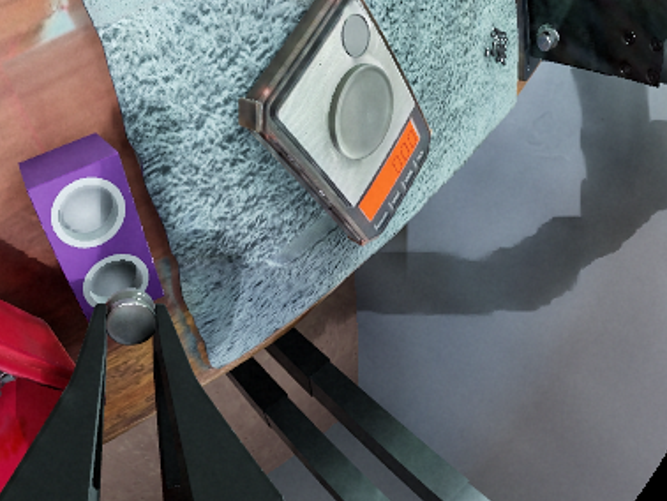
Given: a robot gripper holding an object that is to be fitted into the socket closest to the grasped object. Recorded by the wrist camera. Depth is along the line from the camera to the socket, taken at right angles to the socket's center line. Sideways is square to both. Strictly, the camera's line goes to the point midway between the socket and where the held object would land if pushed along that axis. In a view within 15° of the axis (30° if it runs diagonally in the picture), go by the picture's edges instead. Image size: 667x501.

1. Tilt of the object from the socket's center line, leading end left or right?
right

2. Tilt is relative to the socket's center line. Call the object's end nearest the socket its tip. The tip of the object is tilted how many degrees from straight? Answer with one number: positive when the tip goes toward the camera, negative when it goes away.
-16.2°

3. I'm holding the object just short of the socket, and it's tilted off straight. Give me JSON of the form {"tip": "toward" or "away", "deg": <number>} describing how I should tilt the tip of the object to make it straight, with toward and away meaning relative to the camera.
{"tip": "toward", "deg": 16.2}

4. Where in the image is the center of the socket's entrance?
(116, 283)

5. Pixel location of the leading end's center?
(129, 308)

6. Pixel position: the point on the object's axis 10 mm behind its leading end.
(130, 323)

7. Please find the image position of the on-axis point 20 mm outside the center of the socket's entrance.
(135, 315)

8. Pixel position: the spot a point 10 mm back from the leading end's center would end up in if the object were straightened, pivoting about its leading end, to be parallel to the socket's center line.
(140, 326)

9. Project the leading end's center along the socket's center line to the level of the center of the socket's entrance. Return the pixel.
(115, 285)
